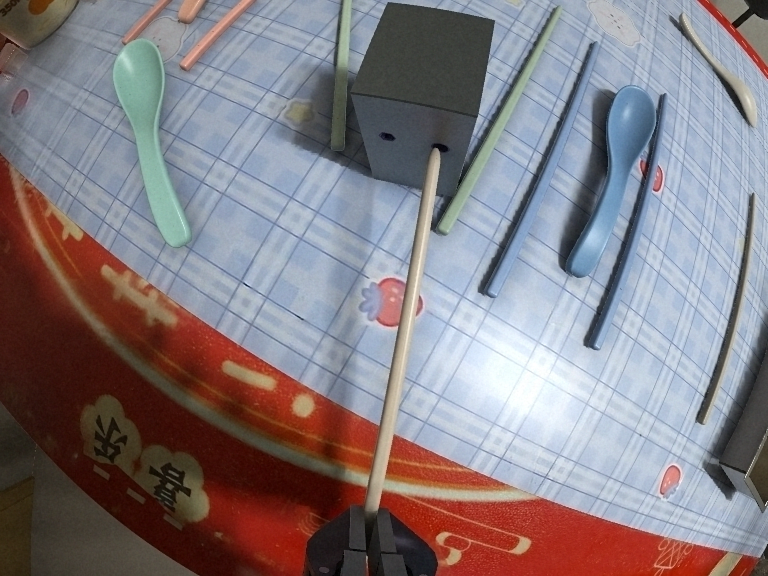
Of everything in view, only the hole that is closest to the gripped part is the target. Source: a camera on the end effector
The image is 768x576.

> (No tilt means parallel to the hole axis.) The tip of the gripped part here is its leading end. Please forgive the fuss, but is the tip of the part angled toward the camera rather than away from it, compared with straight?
Yes

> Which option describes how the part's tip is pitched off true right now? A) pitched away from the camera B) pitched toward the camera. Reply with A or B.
B

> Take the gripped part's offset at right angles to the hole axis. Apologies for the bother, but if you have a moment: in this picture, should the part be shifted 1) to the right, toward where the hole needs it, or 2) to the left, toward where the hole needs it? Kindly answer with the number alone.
1

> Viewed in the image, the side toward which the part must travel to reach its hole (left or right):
Right

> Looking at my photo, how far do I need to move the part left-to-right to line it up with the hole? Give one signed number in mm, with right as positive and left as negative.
+1.7 mm

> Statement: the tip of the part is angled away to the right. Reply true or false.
false
